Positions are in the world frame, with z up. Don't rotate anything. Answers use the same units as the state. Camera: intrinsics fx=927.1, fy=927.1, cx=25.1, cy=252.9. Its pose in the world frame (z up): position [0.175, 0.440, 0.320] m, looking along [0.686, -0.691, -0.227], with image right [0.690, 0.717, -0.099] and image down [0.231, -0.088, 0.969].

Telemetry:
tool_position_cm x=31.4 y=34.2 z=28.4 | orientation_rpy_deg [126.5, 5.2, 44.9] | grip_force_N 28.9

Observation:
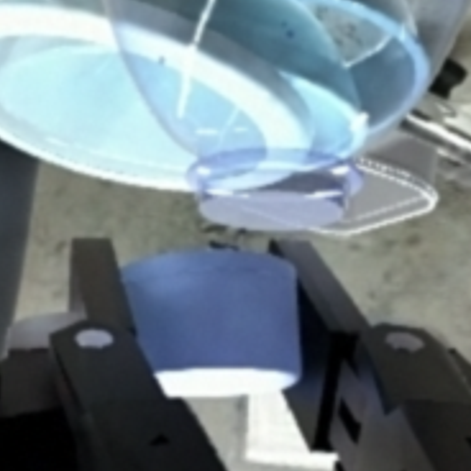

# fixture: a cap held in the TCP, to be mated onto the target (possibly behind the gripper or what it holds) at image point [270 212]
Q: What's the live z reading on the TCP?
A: 28.4

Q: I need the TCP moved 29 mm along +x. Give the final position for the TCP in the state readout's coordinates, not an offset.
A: x=34.3 y=34.2 z=28.4
